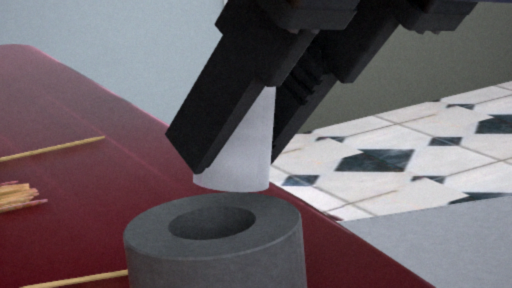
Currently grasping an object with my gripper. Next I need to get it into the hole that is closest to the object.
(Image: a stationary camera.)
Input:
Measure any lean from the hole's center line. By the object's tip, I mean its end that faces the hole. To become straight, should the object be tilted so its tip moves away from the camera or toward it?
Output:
It should be tilted so its tip moves away from the camera.
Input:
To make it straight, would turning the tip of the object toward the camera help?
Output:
No
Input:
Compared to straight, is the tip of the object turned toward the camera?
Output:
Yes
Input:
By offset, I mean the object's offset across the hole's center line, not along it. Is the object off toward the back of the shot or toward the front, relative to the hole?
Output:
Toward the back
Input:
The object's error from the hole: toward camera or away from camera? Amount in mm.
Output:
Away from camera, 7 mm.
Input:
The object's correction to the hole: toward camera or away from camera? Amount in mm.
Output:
Toward camera, 7 mm.
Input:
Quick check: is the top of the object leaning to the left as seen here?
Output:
No.
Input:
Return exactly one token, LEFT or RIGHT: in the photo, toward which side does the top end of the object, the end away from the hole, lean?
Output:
RIGHT
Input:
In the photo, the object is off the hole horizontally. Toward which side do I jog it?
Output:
The left side
